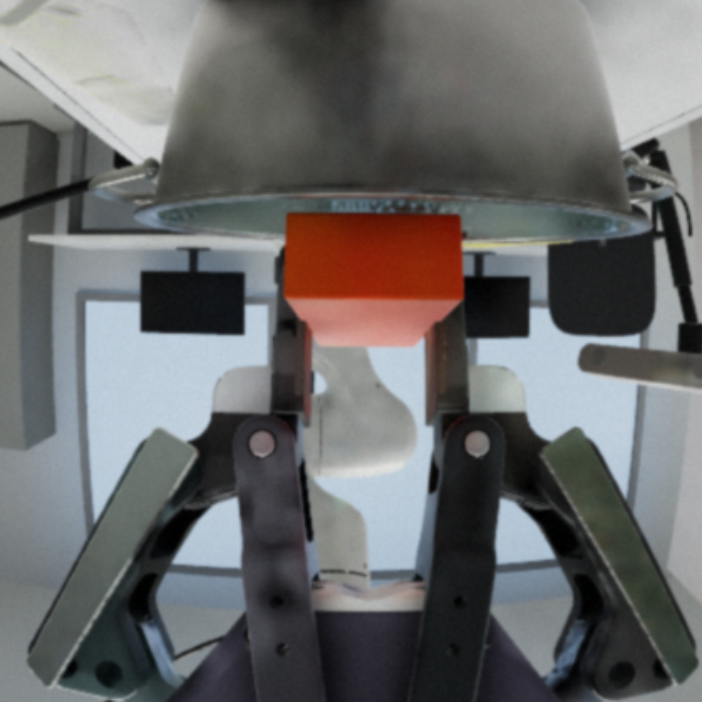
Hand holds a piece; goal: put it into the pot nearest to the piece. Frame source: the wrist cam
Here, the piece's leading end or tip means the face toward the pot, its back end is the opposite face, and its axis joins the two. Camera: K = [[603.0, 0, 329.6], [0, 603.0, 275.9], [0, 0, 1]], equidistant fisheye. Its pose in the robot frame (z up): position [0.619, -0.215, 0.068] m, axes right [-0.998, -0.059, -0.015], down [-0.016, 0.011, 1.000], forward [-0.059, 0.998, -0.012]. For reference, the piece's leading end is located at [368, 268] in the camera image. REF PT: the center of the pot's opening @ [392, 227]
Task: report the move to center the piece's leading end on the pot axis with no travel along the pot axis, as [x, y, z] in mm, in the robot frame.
[-6.4, 6.1, 0.0]

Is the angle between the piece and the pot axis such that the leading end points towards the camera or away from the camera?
Away

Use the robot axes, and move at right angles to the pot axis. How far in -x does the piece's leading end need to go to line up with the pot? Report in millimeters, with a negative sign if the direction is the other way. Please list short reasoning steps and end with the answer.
Move right ≈ 5.5 mm, along [-0.99, -0.14, 0.00]
Move away from the camera ≈ 7.0 mm, along [-0.14, 0.99, 0.00]
x: 5.5 × -0.99 + 7.0 × -0.14 = -6.4 mm
So: +6.4

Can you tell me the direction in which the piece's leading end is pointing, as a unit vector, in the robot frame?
[-0.02, 0.19, -0.98]

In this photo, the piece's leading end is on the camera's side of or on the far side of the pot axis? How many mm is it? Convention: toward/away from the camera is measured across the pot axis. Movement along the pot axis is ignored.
Can't tell exactly from this view: probably between 21.0 mm to the camera's side and 3.0 mm to the camera's side. A closer look or another angle would help.

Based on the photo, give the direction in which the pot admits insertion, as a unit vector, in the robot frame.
[0.00, 0.00, -1.00]

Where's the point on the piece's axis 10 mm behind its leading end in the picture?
[368, 310]

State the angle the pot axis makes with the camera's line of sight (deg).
85°

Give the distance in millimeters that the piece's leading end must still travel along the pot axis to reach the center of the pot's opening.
10.5 mm

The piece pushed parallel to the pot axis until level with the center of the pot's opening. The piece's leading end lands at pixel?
[369, 224]

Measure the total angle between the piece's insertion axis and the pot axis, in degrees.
11°
